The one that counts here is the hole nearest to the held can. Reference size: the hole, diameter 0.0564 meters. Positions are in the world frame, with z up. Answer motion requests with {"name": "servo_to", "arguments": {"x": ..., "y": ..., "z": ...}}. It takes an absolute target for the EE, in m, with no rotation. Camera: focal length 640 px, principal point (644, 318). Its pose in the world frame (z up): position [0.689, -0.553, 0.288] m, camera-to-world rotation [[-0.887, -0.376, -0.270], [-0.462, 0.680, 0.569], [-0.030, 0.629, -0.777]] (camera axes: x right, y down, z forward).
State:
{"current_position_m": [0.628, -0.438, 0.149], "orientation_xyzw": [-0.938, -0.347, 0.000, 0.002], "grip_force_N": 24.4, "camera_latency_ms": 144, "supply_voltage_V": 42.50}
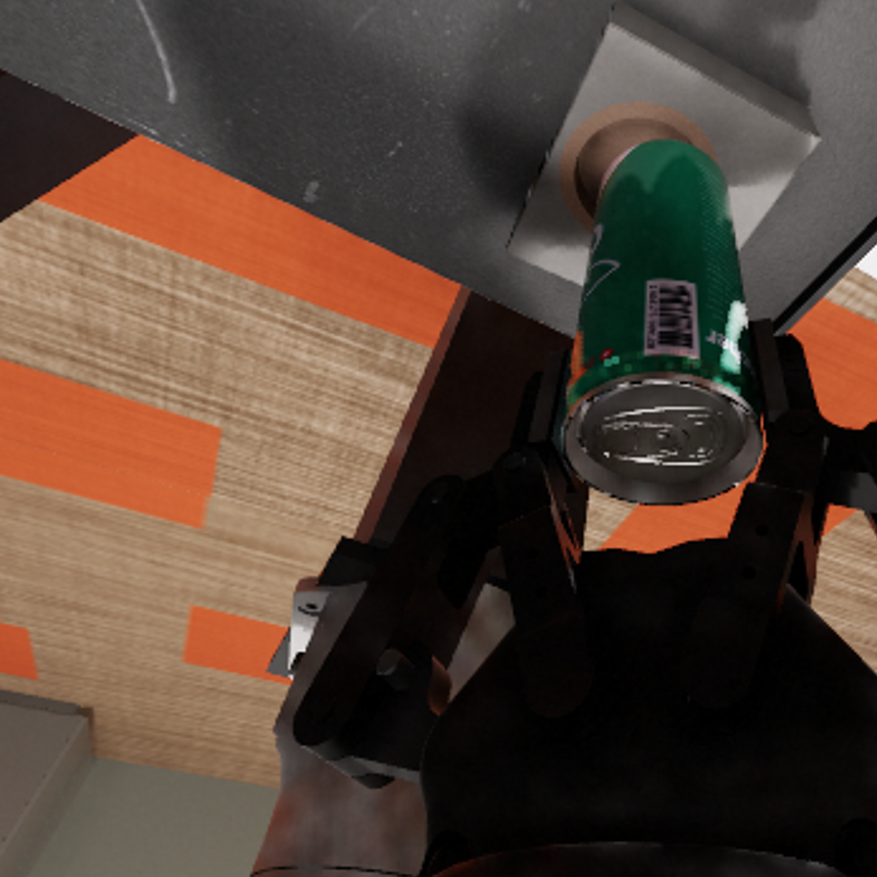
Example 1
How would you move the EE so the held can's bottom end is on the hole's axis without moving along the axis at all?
{"name": "servo_to", "arguments": {"x": 0.636, "y": -0.430, "z": 0.149}}
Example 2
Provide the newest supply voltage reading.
42.50 V
